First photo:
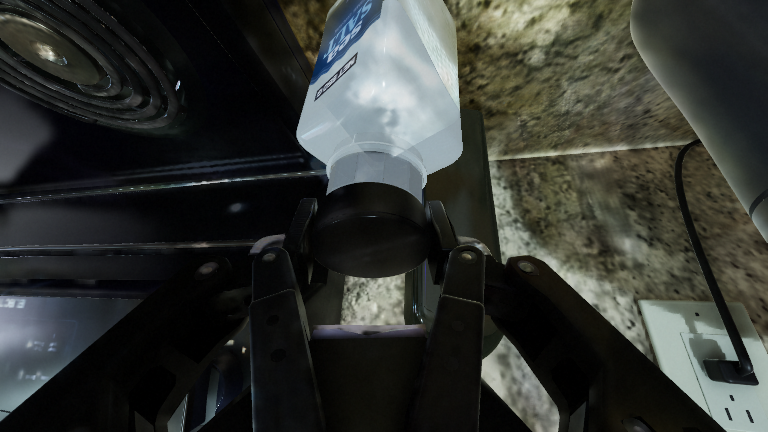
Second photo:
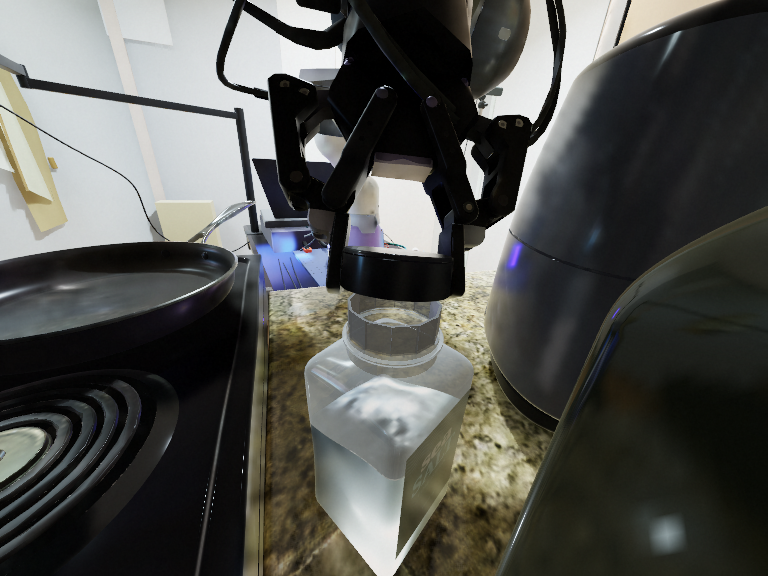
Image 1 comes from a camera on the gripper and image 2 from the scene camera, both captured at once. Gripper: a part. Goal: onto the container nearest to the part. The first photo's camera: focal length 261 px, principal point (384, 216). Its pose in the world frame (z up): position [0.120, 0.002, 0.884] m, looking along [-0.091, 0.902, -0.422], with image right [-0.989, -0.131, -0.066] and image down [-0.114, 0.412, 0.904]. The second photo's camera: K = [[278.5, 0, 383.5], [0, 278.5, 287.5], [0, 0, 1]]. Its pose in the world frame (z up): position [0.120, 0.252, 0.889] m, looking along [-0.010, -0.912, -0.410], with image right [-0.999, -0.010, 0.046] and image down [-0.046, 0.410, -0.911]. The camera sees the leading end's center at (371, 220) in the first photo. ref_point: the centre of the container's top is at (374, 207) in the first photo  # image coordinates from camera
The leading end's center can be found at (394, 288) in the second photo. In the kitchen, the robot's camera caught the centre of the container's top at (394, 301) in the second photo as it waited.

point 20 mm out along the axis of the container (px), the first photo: (370, 243)
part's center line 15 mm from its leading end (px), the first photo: (371, 246)
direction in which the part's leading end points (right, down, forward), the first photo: [-0.01, -0.79, 0.62]
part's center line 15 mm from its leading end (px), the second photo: (397, 259)
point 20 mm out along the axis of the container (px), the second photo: (397, 265)
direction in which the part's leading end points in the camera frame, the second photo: [-0.09, 0.98, 0.18]
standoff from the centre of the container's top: 8 mm
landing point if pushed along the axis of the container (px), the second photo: (393, 302)
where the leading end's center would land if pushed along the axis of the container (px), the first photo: (373, 207)
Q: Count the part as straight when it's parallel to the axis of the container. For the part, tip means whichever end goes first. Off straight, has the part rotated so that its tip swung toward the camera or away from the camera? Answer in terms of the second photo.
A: Toward the camera
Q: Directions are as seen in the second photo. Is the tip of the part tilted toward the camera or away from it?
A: toward
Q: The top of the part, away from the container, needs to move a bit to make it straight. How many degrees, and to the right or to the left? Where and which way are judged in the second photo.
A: 2° to the left
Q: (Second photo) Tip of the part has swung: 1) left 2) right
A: 1
